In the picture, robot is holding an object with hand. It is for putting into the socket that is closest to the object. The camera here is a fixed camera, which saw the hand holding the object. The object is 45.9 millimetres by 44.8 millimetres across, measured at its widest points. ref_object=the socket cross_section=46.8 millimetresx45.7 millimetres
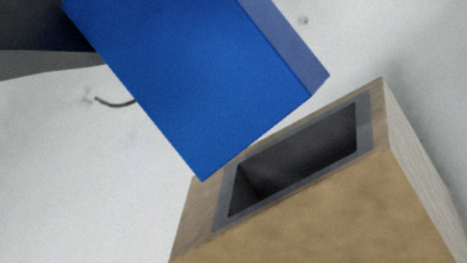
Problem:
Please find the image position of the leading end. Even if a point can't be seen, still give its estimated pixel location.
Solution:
x=268, y=127

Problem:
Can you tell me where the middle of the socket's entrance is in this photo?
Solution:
x=293, y=157

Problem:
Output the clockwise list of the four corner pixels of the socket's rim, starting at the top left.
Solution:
x=237, y=163, x=355, y=101, x=357, y=150, x=227, y=218

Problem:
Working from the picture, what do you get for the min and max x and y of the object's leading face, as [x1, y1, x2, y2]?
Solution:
[200, 74, 331, 183]

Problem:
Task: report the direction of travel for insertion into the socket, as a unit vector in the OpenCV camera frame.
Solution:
[0.50, 0.82, 0.28]

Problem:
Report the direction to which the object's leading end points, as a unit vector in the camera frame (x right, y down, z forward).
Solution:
[0.62, 0.78, 0.05]

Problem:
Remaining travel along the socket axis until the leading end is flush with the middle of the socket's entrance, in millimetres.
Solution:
11.7 mm

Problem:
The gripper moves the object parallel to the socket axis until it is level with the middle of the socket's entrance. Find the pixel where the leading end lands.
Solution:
x=286, y=156

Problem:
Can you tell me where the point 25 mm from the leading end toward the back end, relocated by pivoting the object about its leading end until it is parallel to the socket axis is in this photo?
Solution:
x=228, y=62

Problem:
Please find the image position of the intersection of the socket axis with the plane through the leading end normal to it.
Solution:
x=275, y=127

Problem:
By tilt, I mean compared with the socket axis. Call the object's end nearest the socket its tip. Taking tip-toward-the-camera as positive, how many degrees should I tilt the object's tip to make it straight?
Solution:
-13 degrees

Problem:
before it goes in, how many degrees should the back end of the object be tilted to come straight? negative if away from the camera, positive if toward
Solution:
+13°

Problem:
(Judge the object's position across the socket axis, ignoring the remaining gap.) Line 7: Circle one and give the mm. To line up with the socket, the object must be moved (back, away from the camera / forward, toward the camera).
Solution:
Forward, toward the camera, 5.0 mm

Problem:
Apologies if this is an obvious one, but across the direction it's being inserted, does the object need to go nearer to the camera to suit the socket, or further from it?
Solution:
nearer

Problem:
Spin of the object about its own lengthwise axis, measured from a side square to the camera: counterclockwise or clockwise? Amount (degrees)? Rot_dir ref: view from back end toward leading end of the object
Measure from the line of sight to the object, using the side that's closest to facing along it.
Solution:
14 degrees clockwise

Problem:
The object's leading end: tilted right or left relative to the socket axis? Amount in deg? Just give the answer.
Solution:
7 degrees right
